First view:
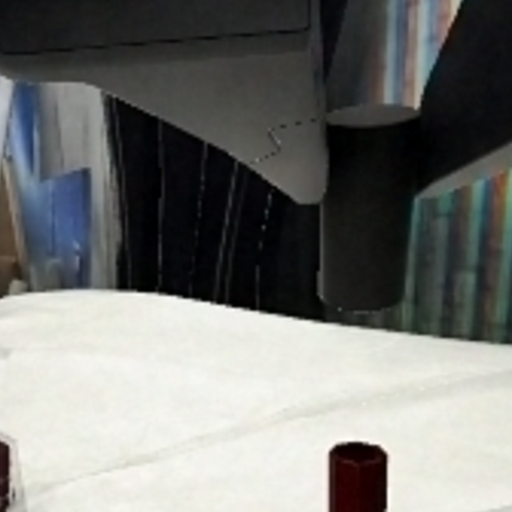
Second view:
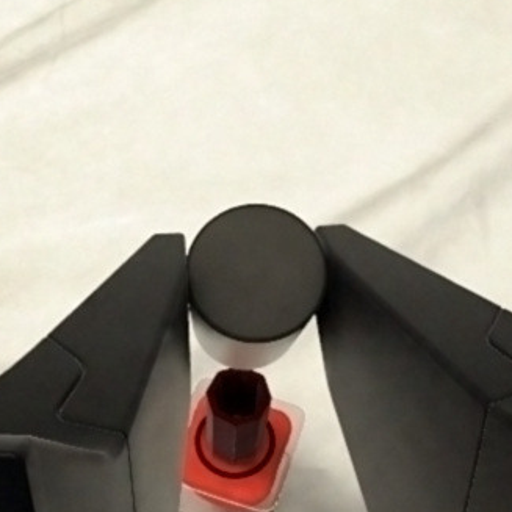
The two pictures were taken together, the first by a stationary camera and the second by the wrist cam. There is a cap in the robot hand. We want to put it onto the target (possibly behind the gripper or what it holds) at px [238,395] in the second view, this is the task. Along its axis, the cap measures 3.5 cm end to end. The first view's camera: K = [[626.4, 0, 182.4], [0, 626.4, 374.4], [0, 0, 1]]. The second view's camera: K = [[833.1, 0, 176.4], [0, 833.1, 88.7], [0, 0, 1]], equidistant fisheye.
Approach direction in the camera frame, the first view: [0.07, 0.95, 0.30]
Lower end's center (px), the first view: (361, 293)
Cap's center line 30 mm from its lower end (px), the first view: (369, 141)
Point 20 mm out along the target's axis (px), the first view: (359, 365)
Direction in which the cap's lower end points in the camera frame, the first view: [0.11, 0.83, 0.54]
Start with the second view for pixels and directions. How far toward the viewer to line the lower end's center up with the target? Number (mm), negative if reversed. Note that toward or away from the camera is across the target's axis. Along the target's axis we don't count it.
1
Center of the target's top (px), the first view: (357, 452)
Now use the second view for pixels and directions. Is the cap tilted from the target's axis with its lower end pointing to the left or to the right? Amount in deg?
Left, 1°
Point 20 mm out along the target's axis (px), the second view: (241, 356)
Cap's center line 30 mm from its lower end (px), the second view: (255, 278)
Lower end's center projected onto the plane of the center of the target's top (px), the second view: (239, 392)
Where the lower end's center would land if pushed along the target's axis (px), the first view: (358, 451)
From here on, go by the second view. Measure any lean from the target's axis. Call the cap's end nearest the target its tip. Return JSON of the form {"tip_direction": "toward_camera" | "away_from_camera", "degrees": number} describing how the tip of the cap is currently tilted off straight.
{"tip_direction": "away_from_camera", "degrees": 16}
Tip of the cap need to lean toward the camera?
Yes
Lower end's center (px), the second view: (245, 316)
